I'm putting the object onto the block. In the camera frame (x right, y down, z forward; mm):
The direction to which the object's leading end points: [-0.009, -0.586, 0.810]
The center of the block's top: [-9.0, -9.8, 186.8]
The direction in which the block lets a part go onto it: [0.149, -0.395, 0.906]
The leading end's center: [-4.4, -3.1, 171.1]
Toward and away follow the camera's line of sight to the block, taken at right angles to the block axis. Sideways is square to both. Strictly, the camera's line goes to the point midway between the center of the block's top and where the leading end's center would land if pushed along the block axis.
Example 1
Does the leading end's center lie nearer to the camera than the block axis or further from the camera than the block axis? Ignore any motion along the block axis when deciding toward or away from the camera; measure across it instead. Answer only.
Nearer

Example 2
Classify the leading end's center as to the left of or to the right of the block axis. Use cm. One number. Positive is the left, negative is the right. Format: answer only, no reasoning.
-0.6

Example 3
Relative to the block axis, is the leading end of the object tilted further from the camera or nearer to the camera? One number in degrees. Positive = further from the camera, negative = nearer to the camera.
-7

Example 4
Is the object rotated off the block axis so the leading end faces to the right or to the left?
Left
